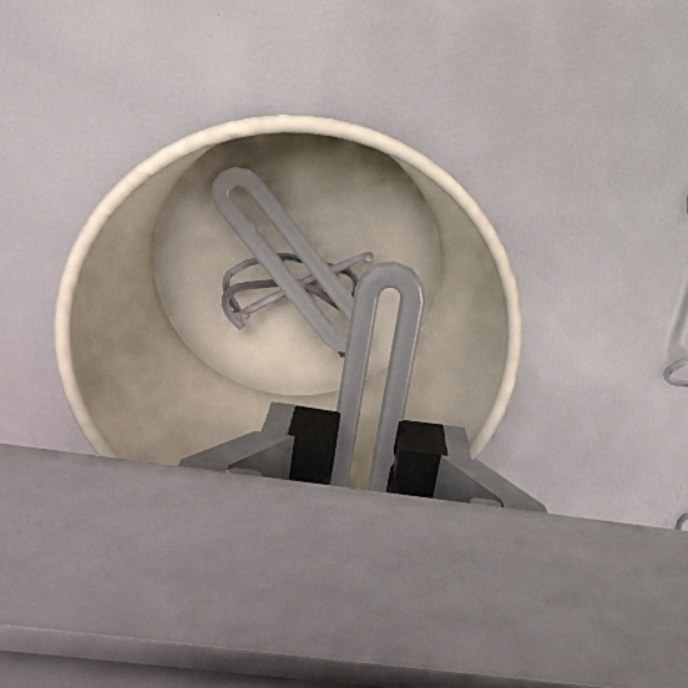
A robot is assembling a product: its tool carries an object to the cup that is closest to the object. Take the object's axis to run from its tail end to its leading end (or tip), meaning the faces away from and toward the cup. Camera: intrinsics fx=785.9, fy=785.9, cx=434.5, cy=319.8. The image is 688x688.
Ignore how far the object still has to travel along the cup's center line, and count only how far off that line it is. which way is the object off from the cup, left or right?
right

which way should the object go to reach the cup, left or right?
left

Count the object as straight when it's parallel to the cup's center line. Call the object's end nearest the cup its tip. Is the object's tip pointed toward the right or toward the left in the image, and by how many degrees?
Toward the right, 5°

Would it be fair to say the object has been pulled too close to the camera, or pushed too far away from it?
pushed

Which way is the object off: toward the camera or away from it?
Away from the camera, 10.1 mm.

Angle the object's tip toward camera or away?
toward

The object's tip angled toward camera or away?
away
